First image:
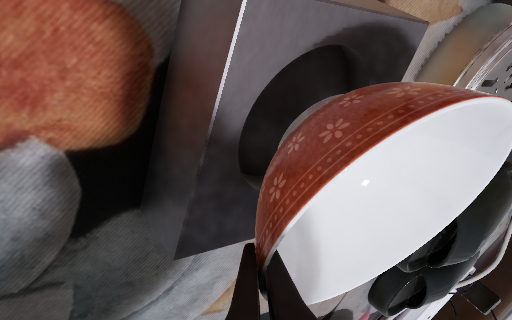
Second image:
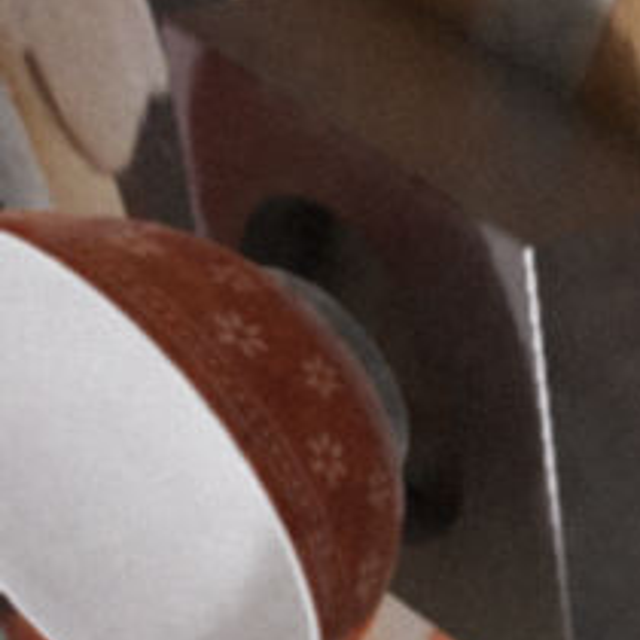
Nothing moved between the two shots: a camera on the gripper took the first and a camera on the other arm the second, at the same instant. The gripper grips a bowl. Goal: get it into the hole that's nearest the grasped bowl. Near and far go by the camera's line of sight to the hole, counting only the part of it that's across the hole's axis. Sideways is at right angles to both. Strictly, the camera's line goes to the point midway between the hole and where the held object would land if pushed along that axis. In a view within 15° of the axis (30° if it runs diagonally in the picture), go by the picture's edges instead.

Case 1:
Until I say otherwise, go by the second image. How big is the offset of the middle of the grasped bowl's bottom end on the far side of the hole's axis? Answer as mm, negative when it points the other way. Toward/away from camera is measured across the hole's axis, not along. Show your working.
The second image: leading end at x=321, y=372, hole at x=349, y=374
The first image: leading end at x=321, y=136, hole at x=308, y=125
Let g be the gap along the axis, d the offset away from the second image's camera, and s the offset downward in the second image
s ≈ -1.9 mm
In the second image it looks 4.4 mm out along the axis: 0.92 g + 0.39 d = 4.4
In the first image it looks 7.6 mm out along the axis: 0.81 g - 0.51 d - 0.29 s = 7.6
Solving: g = 6.4 mm, d = -3.7 mm
=> -3.7
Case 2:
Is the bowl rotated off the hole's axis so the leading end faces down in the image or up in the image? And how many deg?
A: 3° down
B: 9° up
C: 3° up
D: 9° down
B
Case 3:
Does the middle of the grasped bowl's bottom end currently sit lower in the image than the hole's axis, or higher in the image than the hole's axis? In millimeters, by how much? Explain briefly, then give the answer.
Leading end at x=321, y=372, hole at x=349, y=374
Gap along the axis ≈ 6.4 mm
Pushed straight in, it lands at x=353, y=362
Its miss has a component of 10.0 px up in the image
Scale that way ≈ 5.23 px/mm
Offset = 10.0 / 5.23 = 1.9 mm
=> 1.9 mm higher
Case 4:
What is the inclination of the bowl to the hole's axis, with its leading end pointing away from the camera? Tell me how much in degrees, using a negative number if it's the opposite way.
5
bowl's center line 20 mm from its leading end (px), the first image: x=348, y=167
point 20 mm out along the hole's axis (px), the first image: x=339, y=149
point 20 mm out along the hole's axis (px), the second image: x=247, y=408
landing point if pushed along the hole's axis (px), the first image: x=312, y=128
